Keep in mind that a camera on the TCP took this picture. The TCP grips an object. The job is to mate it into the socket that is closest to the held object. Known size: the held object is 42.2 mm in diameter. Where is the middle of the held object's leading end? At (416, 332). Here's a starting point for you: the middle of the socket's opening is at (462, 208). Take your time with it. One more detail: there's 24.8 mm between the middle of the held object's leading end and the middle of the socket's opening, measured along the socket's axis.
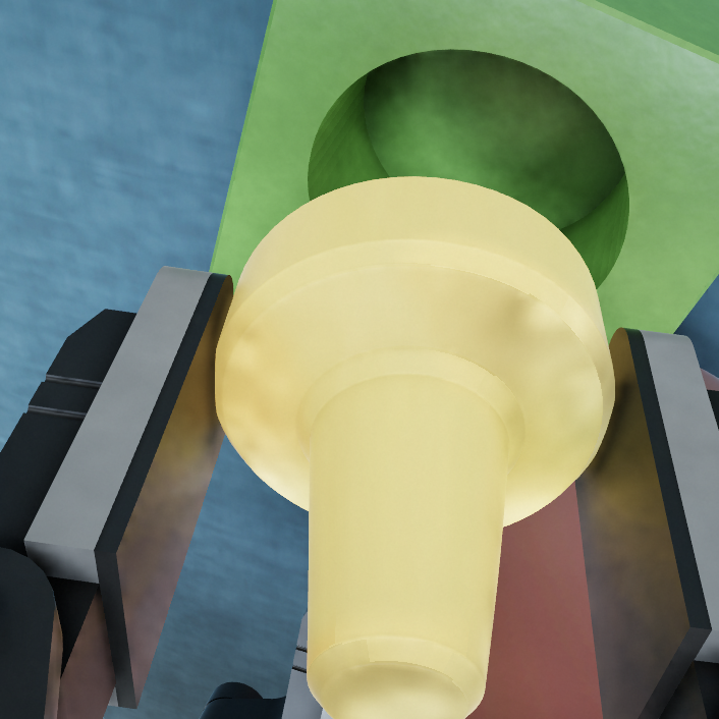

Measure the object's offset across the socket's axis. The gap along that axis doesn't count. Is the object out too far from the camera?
Yes

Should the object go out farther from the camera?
No

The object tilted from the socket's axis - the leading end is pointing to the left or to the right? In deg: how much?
11° left

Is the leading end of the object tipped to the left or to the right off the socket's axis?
Left

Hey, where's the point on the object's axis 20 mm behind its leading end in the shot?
(406, 465)

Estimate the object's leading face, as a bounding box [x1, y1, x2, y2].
[234, 174, 599, 455]

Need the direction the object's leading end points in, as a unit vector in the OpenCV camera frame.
[0.07, -0.65, 0.76]

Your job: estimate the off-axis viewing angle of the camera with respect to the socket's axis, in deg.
33

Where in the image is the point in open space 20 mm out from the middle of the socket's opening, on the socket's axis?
(427, 295)

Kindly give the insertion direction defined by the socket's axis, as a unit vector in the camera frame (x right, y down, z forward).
[0.26, -0.61, 0.74]

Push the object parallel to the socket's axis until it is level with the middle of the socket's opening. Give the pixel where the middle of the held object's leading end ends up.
(460, 219)

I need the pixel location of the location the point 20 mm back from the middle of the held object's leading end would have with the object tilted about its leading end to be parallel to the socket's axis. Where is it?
(366, 457)
